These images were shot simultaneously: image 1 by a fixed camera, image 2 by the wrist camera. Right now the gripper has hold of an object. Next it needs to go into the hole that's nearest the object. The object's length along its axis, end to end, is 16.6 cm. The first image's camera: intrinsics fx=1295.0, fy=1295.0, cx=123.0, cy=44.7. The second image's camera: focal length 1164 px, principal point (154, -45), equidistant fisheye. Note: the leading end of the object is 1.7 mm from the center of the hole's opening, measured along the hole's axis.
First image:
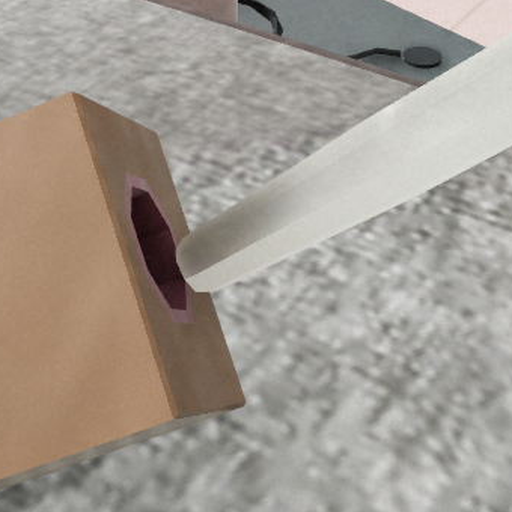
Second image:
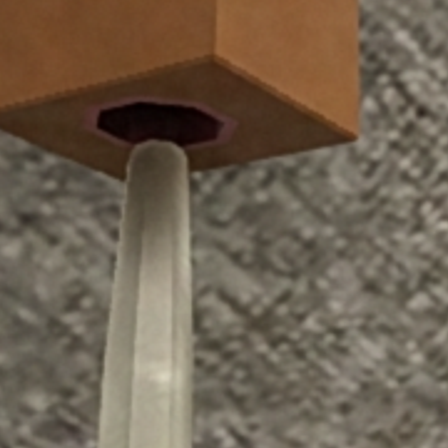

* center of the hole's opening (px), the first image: (159, 248)
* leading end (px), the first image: (189, 270)
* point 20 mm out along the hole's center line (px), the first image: (319, 187)
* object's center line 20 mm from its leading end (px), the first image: (334, 189)
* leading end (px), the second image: (158, 151)
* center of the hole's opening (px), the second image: (159, 125)
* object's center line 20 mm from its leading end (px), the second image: (150, 303)
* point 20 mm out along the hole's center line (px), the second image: (148, 289)
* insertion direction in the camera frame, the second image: [0.06, -0.88, 0.47]
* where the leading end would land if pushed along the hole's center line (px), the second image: (158, 139)
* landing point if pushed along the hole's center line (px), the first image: (176, 275)

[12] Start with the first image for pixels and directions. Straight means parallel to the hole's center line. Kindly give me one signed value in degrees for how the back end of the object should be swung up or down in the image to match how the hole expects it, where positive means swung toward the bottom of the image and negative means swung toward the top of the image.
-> +8°

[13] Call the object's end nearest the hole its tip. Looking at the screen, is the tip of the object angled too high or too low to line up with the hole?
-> Too low

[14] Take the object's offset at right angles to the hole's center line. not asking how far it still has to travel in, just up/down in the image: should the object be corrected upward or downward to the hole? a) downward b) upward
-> b

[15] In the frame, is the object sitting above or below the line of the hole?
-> Below

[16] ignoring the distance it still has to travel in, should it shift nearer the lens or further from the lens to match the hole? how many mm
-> nearer the lens, 3.2 mm

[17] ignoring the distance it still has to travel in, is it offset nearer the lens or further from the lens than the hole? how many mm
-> further from the lens, 3.2 mm

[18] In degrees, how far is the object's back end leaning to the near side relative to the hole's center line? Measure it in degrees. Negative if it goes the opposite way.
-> 6

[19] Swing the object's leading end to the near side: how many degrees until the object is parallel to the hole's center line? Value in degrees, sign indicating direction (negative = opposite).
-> 6
